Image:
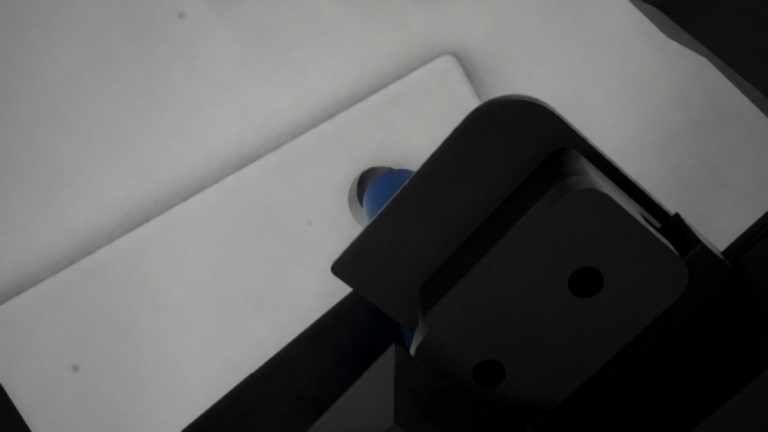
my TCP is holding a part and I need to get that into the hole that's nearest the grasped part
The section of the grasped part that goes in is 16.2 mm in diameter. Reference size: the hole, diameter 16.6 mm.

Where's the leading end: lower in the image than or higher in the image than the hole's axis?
higher
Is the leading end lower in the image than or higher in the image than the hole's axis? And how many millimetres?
higher, 2.7 mm
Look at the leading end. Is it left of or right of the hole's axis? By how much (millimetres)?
right, 4.8 mm
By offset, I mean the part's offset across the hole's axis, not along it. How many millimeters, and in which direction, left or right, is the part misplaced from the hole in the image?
4.8 mm, right
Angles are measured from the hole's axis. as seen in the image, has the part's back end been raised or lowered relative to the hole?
it's been lowered.
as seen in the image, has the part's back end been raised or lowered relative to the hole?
it's been lowered.
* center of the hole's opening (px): (382, 200)
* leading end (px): (396, 198)
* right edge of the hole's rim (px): (416, 200)
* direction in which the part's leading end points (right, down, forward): [-0.19, -0.51, 0.84]
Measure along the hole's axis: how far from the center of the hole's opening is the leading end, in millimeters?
Hard to tell from nearly end-on: about 0 to 16 mm. A side view would settle it.
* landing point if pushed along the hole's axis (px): (401, 189)
